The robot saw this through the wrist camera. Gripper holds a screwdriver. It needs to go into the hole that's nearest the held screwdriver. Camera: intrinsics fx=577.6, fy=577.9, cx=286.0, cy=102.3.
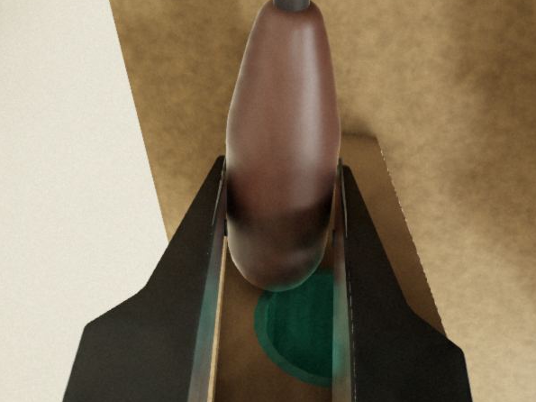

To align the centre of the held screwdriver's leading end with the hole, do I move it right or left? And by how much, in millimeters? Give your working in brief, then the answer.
Leading end at (275, 265), hole at (329, 320)
Gap along the axis ≈ 2.2 mm
Pushed straight in, it lands at (274, 274)
Its miss has a component of 59.5 px left
Scale that way ≈ 5.78 px/mm
Offset = 59.5 / 5.78 = 10.3 mm
Answer: Right, 10.3 mm
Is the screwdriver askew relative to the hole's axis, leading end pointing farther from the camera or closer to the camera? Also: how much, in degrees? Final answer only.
Farther, 10°
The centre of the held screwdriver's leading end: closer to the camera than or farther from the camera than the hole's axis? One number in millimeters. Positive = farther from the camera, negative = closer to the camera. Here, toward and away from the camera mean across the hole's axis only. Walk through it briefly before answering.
Leading end at (275, 265), hole at (329, 320)
Gap along the axis ≈ 2.2 mm
Pushed straight in, it lands at (274, 274)
Its miss has a component of 38.9 px farther from the camera
Scale that way ≈ 4.27 px/mm
Offset = 38.9 / 4.27 = 9.1 mm
Answer: 9.1
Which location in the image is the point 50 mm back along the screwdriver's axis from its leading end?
(291, 16)
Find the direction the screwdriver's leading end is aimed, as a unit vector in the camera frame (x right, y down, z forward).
[-0.05, 0.80, 0.59]
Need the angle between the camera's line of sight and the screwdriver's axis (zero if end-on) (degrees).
38°
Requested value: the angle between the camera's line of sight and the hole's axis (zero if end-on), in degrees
44°
